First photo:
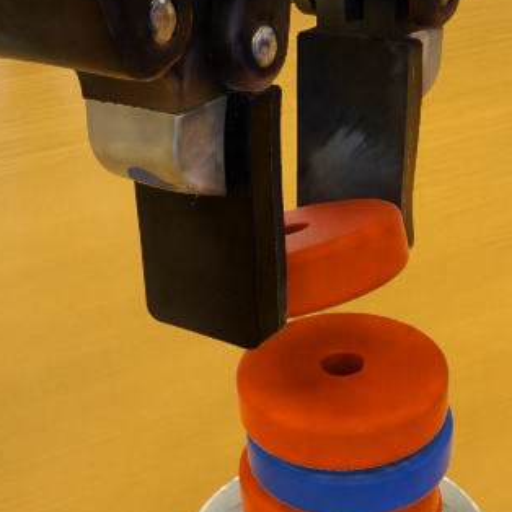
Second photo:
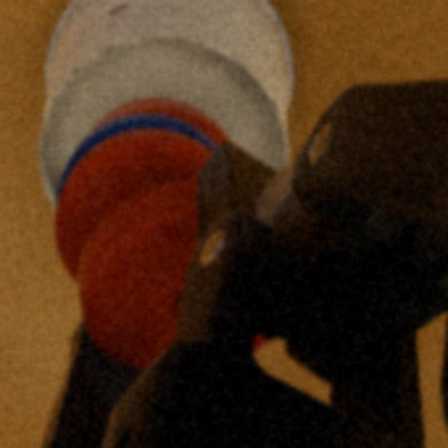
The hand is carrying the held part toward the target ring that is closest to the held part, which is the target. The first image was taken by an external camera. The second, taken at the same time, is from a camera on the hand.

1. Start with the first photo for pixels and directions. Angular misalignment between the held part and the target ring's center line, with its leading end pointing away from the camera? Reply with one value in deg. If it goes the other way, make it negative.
-15
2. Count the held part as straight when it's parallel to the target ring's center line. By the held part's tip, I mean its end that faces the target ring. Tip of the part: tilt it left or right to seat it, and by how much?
Left by 12°
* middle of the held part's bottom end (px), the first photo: (301, 287)
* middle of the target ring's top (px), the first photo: (341, 362)
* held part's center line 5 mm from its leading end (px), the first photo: (294, 258)
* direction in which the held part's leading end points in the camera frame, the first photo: [0.23, 0.91, 0.35]
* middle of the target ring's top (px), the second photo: (150, 234)
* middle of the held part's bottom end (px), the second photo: (183, 266)
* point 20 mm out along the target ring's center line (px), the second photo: (146, 276)
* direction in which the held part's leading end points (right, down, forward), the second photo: [-0.23, -0.48, 0.85]
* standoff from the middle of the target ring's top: 1.54 cm
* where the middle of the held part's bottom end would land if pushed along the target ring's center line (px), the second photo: (183, 234)
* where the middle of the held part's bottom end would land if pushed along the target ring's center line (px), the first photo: (305, 364)
